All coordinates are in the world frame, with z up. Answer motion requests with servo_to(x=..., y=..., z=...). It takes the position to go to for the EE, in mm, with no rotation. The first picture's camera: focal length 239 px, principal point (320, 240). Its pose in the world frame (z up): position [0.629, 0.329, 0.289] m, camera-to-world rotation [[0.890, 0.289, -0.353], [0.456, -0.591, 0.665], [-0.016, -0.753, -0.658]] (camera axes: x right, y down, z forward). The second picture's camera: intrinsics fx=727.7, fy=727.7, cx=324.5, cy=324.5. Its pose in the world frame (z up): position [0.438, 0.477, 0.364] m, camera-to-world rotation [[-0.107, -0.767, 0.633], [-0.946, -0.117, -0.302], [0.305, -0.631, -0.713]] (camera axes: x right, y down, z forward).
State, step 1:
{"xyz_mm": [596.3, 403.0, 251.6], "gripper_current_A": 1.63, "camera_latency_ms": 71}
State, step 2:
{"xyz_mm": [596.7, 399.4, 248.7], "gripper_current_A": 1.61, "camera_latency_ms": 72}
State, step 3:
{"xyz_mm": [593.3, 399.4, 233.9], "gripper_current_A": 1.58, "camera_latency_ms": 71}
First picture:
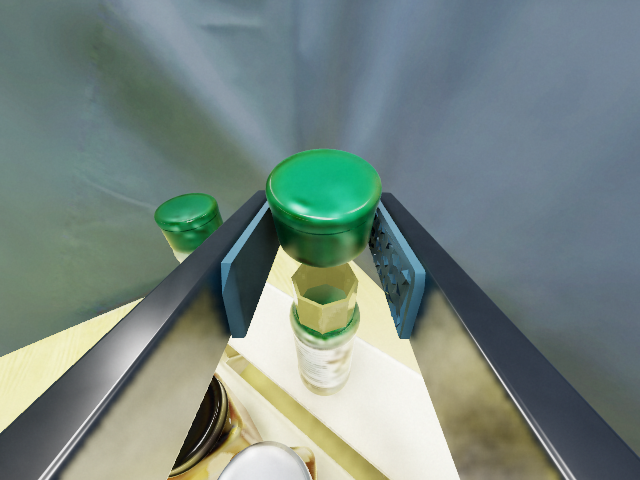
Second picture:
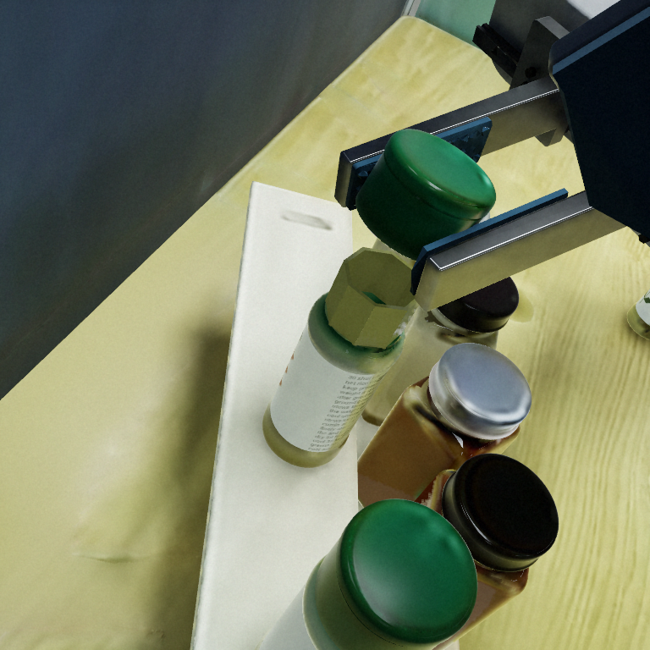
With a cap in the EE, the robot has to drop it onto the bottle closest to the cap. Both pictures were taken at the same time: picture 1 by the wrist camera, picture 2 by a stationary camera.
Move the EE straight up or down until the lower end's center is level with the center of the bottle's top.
servo_to(x=593.3, y=399.4, z=209.5)
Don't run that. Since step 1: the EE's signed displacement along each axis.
[-3.0, -3.6, -17.7]
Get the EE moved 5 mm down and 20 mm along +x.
servo_to(x=613.3, y=399.4, z=228.9)
